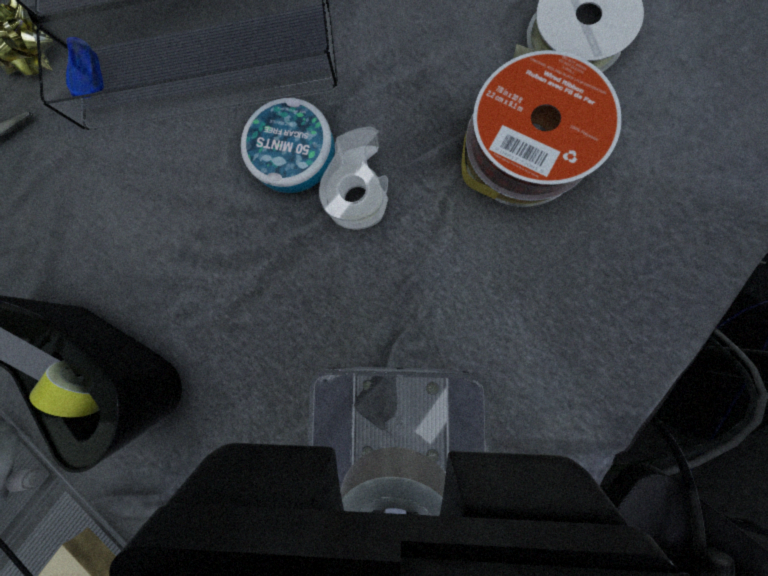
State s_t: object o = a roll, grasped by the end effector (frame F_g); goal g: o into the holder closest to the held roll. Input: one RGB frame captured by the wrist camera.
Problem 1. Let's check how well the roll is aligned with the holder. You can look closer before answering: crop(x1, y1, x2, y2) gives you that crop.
crop(280, 286, 570, 576)
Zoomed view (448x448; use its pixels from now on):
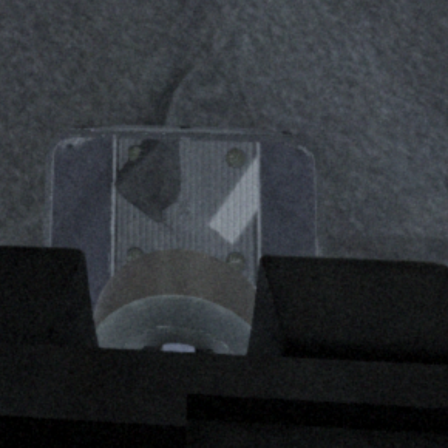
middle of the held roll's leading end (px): (180, 328)
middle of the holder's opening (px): (180, 278)
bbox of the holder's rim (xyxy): [42, 136, 322, 437]
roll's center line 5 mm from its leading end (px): (180, 342)
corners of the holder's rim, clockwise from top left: (52, 136), (315, 143), (322, 437), (42, 415)
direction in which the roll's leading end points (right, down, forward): [0.08, -0.14, 0.99]
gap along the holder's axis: 21 mm
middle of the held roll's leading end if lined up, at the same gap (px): (177, 313)
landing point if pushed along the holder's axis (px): (183, 291)
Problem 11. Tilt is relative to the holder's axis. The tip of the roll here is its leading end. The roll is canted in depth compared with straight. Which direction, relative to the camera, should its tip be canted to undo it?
Away from the camera
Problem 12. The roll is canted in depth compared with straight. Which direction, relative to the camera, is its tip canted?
Toward the camera
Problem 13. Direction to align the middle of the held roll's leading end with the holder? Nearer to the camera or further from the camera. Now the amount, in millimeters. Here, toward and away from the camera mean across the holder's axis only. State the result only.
nearer, 4 mm
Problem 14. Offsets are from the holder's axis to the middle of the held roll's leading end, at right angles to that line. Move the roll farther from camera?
No
